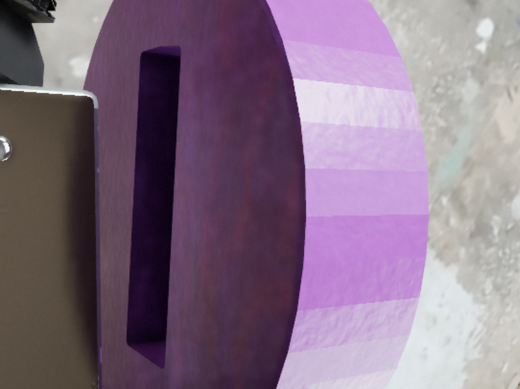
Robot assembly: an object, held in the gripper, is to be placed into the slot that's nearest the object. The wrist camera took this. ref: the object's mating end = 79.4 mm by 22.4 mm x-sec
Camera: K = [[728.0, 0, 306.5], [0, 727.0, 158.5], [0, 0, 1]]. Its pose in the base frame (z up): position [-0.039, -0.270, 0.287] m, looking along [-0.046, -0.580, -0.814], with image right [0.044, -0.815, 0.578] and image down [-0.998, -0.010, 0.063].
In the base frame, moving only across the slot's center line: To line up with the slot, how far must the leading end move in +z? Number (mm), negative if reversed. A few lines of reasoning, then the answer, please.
Move down in the image ≈ -12.1 mm, along [-0.99, 0.02, 0.15]
Move away from the camera ≈ -2.7 mm, along [-0.15, 0.00, -0.99]
z: -12.1 × 0.15 + -2.7 × -0.99 = 0.9 mm
Answer: +0.9
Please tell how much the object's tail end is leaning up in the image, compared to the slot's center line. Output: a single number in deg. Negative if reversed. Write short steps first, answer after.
Leading end at (89, 250)
20 mm back along its center line: (8, 255)
If it were straight, that would be at (7, 254)
The difference has a component of 1.4 px down in the image
At about 4.22 px/mm, that's 1.4 / 4.22 = 0.3 mm
Its tail end leans asin(0.3 / 20) = 1° that way, so its leading end points up in the image
Answer: -1
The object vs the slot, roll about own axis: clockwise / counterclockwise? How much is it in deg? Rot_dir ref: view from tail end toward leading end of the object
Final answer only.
8° counterclockwise
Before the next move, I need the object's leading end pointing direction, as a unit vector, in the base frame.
[-0.01, -1.00, -0.06]
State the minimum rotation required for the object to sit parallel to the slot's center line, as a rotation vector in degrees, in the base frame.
[-3, 0, 0]
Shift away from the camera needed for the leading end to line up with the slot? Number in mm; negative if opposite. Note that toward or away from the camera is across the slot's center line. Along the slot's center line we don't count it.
-2.7
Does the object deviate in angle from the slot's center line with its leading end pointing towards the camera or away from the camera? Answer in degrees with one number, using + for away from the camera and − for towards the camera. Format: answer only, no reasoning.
+3
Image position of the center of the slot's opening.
(152, 202)
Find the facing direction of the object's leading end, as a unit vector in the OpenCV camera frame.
[0.78, 0.02, 0.63]
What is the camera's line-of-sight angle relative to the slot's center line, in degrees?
66
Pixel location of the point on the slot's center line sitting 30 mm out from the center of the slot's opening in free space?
(36, 203)
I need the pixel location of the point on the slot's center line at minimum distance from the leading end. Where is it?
(93, 202)
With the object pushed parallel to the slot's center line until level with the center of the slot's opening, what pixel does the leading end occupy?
(148, 247)
